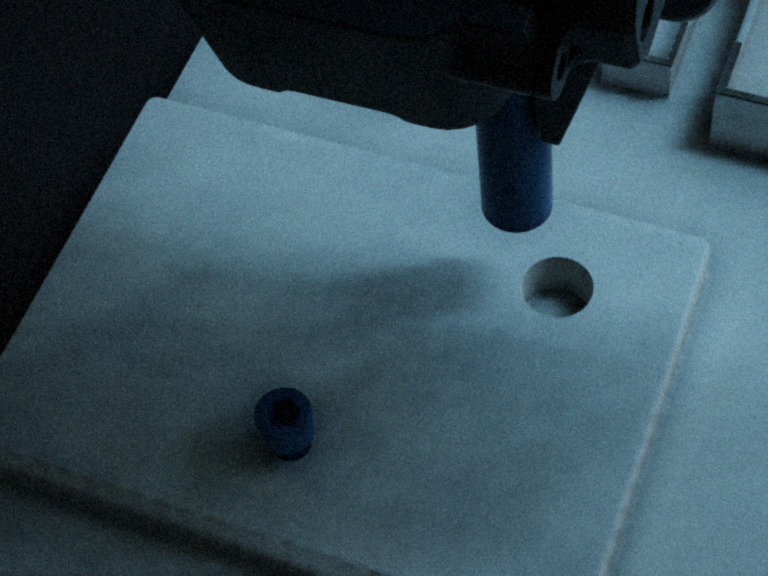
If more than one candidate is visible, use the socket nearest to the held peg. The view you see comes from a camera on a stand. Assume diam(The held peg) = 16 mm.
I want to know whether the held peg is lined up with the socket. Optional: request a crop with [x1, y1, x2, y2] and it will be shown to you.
[388, 20, 768, 400]
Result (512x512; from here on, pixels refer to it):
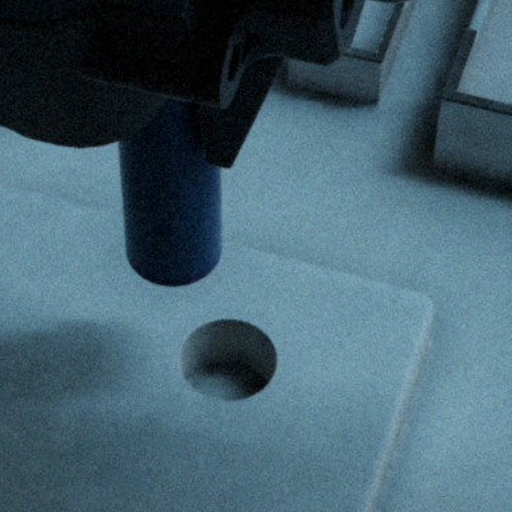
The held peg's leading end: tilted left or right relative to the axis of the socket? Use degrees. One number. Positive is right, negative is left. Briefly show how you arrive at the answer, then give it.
Leading end at (173,249)
30 mm back along its center line: (169,135)
If it were straight, that would be at (171,136)
The difference has a component of 2.1 px left
At about 6.43 px/mm, that's 2.1 / 6.43 = 0.3 mm
Its rear end leans asin(0.3 / 30) = 1° that way, so its leading end points right
Answer: 1
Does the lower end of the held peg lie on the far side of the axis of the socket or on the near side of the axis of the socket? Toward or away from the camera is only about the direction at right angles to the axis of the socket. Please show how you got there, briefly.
Leading end at (173,249), socket at (227,359)
Gap along the axis ≈ 25.8 mm
Pushed straight in, it lands at (175,334)
Its miss has a component of 25.1 px to the far side
Scale that way ≈ 4.76 px/mm
Offset = 25.1 / 4.76 = 5.3 mm
Answer: Far side
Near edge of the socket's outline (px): (228,400)
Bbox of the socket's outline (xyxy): [179, 319, 275, 399]
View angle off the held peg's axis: 36°
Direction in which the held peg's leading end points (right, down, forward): [0.09, 0.55, 0.83]
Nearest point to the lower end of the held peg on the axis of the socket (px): (228,274)
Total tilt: 1°
